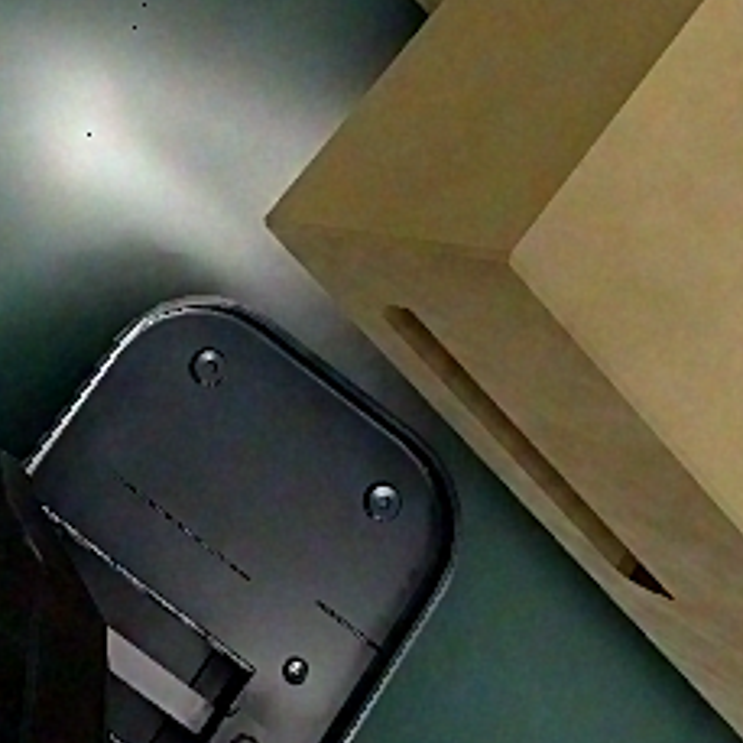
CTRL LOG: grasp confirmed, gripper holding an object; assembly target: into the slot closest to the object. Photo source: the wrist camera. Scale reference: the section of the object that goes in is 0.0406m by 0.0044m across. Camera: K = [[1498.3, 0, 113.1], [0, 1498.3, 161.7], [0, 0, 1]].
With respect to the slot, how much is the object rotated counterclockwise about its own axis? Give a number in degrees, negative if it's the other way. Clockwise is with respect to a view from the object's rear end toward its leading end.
20.6

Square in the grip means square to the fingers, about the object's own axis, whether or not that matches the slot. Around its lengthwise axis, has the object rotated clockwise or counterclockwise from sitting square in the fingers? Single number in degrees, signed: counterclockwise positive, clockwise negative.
20.1

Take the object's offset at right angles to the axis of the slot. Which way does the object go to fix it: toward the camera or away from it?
Toward the camera, 8.9 mm.

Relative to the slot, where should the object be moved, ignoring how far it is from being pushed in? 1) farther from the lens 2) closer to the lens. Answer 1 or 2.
2

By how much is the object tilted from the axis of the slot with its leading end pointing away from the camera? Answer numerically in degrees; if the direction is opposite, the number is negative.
0.2

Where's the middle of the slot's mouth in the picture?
(525, 454)

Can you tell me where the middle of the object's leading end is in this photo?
(337, 376)

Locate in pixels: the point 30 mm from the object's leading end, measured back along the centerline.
(165, 625)

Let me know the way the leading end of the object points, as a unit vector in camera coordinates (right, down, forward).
[0.59, -0.76, 0.27]

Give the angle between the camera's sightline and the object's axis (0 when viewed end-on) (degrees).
75.8°

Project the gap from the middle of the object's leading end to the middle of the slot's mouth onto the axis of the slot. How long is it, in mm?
2.8 mm

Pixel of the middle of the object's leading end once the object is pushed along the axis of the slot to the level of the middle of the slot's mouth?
(353, 355)

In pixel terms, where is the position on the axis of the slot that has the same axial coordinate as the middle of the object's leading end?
(508, 478)

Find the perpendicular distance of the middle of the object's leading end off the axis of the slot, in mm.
20.5 mm
